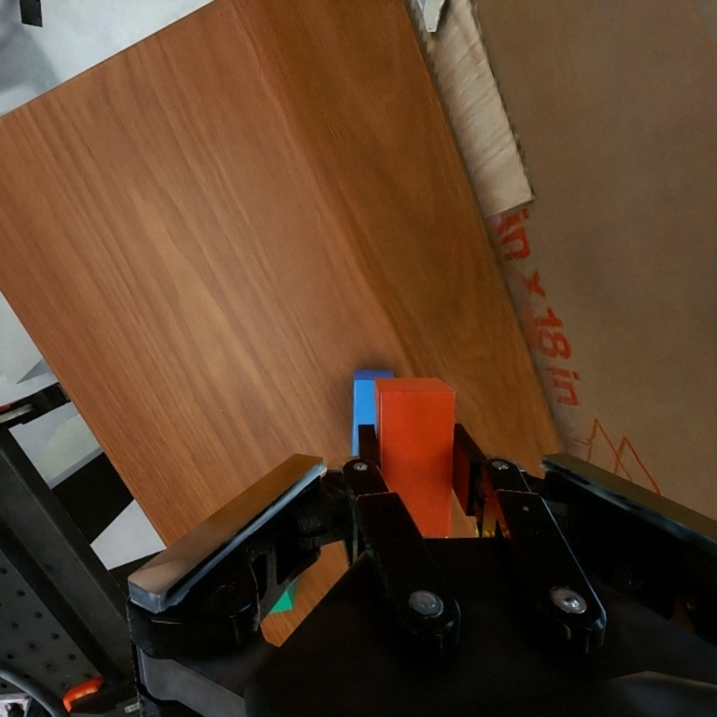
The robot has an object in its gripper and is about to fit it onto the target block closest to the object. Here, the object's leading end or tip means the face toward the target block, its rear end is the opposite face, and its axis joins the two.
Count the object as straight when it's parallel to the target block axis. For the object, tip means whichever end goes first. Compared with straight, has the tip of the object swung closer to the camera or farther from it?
farther
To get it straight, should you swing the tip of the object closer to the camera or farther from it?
closer
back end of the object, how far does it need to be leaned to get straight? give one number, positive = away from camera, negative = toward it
+6°
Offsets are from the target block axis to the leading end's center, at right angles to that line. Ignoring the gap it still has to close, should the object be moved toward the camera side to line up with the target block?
No
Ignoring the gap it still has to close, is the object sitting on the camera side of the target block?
Yes
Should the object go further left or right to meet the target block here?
left
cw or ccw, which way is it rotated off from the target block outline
ccw
